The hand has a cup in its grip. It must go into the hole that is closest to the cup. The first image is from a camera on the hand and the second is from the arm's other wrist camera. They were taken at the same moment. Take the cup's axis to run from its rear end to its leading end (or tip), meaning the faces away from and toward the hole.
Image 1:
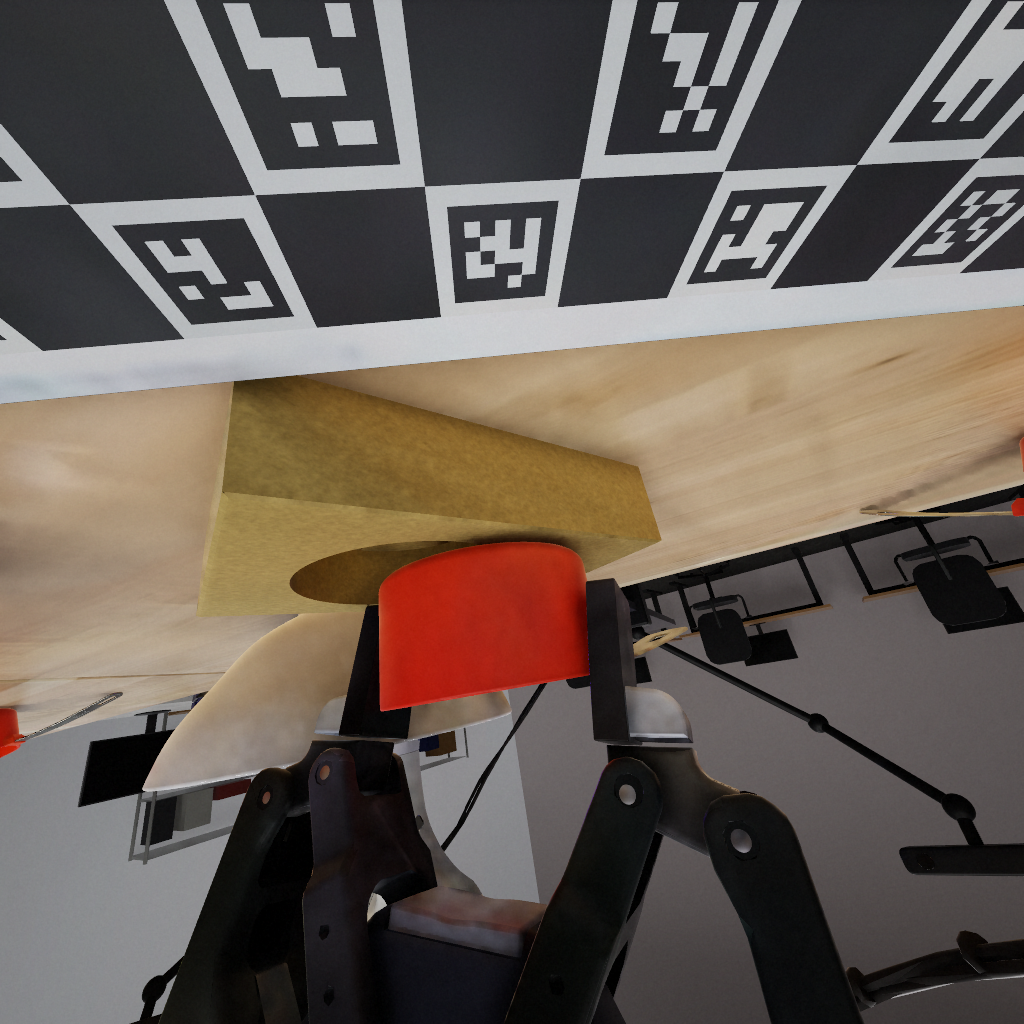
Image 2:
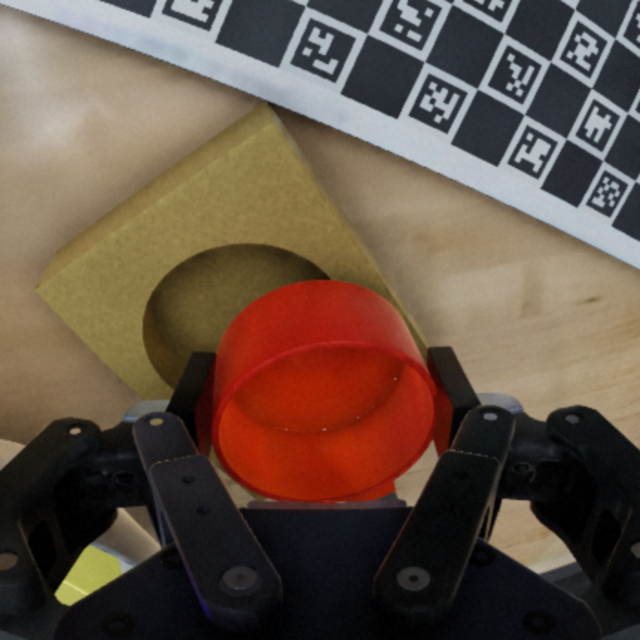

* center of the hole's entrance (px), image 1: [407, 578]
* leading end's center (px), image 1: [482, 573]
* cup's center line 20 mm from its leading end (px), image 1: [491, 640]
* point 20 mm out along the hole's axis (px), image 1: [412, 646]
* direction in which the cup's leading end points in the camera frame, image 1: [-0.16, -0.91, 0.38]
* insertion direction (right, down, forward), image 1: [-0.16, -0.91, 0.38]
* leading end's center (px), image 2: [313, 360]
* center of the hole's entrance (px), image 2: [245, 336]
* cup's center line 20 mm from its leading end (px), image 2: [322, 402]
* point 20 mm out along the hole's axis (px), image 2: [248, 377]
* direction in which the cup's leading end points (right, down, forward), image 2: [-0.07, -0.40, 0.91]
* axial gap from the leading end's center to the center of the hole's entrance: 2.0 mm
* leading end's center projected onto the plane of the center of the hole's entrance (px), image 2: [312, 356]
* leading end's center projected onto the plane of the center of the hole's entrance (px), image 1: [481, 567]
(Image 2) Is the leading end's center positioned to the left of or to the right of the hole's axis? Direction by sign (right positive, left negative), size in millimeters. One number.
19.8
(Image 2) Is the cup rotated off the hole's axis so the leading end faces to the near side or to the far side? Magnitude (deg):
0.2 degrees to the near side
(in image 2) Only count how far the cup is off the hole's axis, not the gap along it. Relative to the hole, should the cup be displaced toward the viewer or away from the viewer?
Toward the viewer
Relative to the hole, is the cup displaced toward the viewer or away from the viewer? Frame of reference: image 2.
Away from the viewer
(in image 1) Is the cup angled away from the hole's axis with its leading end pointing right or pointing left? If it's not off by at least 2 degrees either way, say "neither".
neither
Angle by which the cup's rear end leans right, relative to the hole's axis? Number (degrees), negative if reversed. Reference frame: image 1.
-0.2
